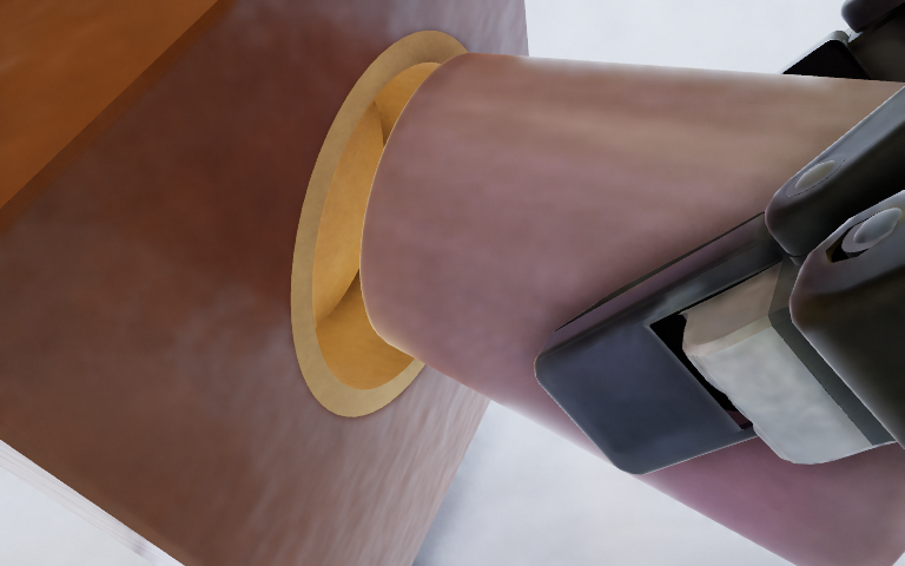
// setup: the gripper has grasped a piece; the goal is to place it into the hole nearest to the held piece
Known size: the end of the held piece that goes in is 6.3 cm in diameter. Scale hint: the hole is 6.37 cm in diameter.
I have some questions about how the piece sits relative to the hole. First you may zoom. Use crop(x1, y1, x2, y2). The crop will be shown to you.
crop(260, 0, 820, 560)
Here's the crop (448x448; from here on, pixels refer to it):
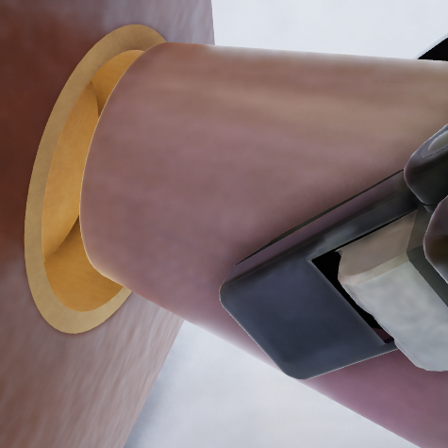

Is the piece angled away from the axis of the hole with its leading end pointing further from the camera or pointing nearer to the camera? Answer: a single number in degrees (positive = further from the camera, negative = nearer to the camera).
-1.4

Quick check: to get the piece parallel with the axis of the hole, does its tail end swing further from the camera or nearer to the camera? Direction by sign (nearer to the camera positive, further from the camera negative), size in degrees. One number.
1.4

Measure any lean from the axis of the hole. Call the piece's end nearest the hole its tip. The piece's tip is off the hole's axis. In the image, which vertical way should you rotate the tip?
Down

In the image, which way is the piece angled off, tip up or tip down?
Tip up
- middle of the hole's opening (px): (120, 185)
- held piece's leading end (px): (139, 162)
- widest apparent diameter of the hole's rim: 268 px
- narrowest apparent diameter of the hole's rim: 120 px
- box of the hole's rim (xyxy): [41, 50, 176, 311]
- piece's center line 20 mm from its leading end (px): (216, 185)
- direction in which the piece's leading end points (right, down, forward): [-0.89, -0.30, 0.34]
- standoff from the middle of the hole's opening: 3 mm
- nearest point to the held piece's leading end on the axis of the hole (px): (130, 188)
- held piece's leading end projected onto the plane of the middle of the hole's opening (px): (129, 159)
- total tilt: 2.8°
